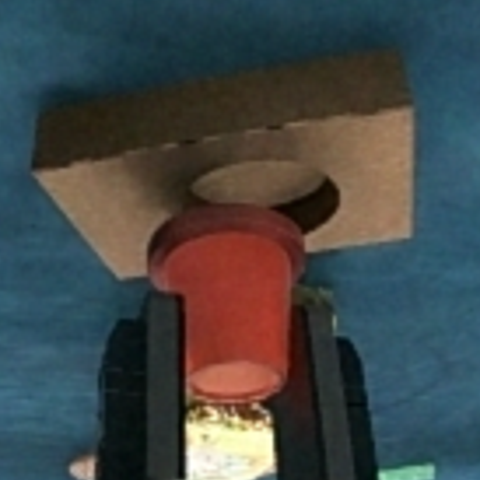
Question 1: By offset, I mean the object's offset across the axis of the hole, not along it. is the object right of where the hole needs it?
no
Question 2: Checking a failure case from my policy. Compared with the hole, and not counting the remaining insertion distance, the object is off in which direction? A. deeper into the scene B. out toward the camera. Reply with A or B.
B
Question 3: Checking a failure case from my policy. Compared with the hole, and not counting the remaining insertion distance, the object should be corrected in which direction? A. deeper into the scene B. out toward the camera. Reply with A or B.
A
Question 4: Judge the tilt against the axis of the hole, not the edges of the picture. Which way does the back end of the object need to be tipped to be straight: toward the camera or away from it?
The back end needs to be tipped away from the camera.
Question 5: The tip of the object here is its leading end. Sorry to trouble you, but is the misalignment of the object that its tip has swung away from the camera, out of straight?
Yes
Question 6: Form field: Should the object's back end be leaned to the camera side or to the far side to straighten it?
The back end should be leaned 6° to the far side.
